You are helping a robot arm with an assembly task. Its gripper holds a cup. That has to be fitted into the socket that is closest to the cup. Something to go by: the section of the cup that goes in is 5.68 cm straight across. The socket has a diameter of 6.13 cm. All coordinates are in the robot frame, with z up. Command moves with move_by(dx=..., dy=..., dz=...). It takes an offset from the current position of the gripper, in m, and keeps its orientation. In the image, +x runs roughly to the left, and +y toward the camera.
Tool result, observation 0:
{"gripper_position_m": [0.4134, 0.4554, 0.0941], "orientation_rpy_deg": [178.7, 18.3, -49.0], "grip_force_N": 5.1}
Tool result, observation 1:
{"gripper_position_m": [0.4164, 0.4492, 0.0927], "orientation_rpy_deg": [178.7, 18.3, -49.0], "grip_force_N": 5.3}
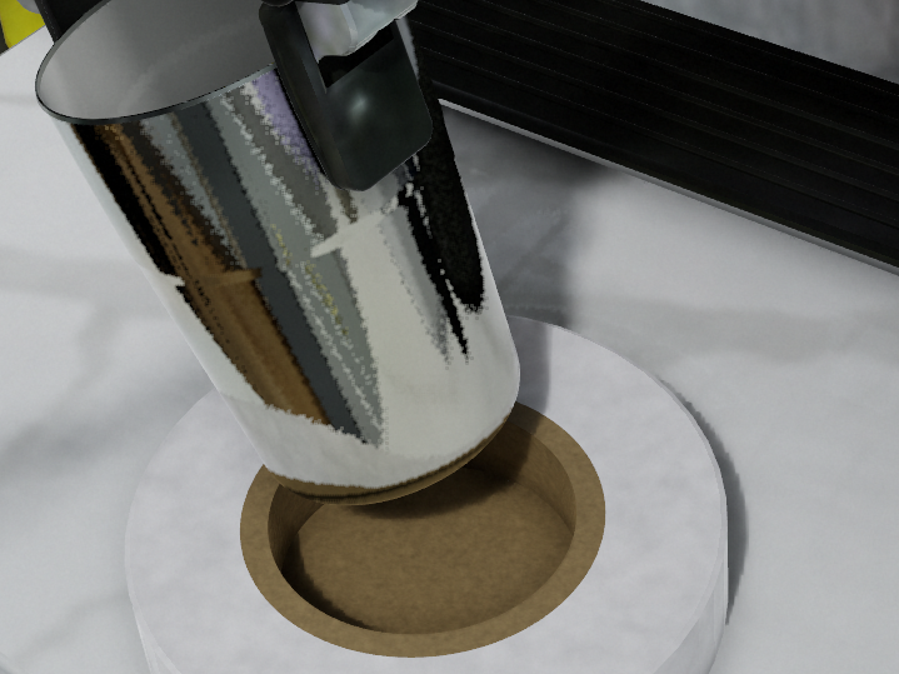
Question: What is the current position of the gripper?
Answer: [0.4164, 0.4492, 0.0927]

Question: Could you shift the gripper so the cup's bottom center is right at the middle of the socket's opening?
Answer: move_by(dx=-0.0017, dy=0.0150, dz=-0.0089)

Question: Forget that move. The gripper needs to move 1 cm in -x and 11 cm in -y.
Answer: move_by(dx=-0.0100, dy=-0.1100, dz=0.0000)

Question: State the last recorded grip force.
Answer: 5.3 N
